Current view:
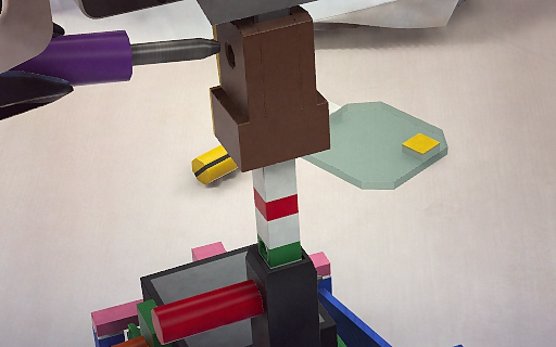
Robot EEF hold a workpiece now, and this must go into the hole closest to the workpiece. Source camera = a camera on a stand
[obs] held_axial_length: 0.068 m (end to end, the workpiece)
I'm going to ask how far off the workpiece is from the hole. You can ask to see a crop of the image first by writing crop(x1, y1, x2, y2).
crop(130, 0, 280, 150)
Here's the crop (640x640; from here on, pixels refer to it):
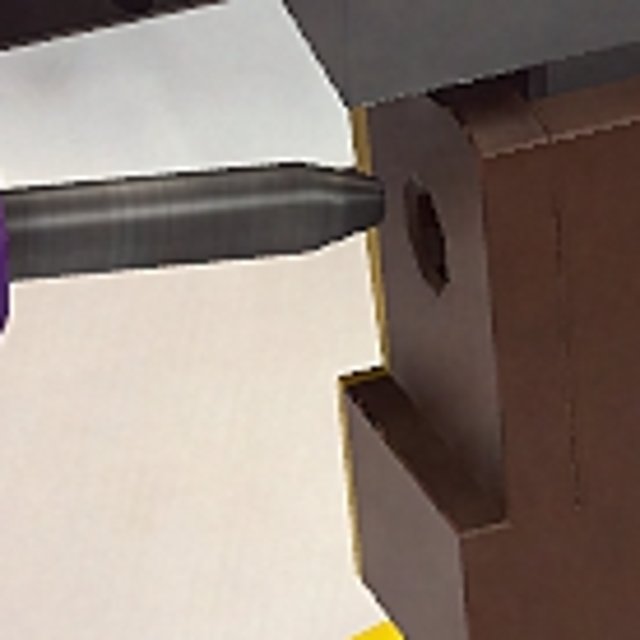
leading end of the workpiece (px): (380, 200)
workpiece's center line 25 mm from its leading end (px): (55, 230)
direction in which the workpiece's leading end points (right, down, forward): [0.96, -0.12, 0.27]
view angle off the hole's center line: 74°
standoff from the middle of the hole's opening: 2.6 mm
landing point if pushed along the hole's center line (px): (413, 192)
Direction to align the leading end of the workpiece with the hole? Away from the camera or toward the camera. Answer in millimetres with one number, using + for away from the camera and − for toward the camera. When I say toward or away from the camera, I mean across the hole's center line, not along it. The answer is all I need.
-0.8
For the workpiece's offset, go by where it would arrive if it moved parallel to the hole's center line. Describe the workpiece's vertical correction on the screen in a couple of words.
Move it down
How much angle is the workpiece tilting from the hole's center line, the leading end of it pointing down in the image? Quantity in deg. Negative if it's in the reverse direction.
8
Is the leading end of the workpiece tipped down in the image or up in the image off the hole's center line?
down
